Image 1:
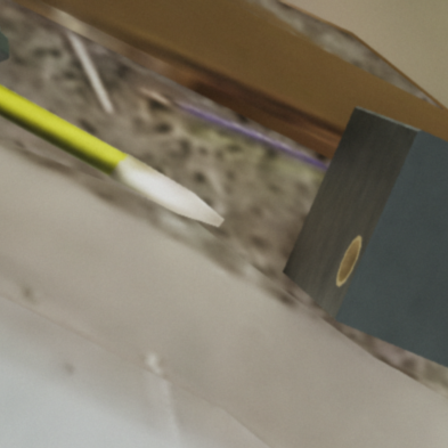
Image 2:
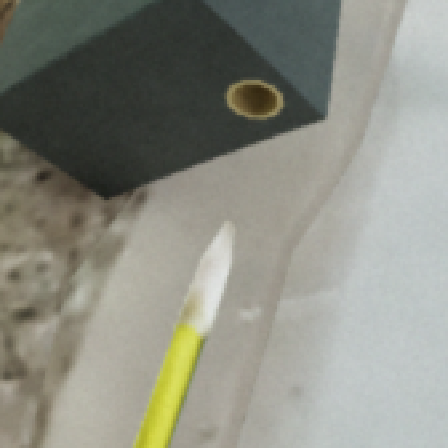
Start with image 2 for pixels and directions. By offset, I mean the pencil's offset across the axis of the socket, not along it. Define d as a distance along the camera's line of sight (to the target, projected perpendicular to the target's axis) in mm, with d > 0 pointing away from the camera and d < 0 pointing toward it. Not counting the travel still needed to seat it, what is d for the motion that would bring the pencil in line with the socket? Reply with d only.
-4.9
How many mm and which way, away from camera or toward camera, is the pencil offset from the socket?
4.9 mm away from the camera.
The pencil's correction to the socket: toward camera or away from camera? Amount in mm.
Toward camera, 4.9 mm.
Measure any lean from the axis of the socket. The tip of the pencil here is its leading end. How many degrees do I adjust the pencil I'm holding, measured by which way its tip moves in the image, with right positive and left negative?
-7.3°
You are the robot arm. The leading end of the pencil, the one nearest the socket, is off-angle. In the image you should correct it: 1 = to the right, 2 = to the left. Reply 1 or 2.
2
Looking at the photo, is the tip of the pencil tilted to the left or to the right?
To the right.
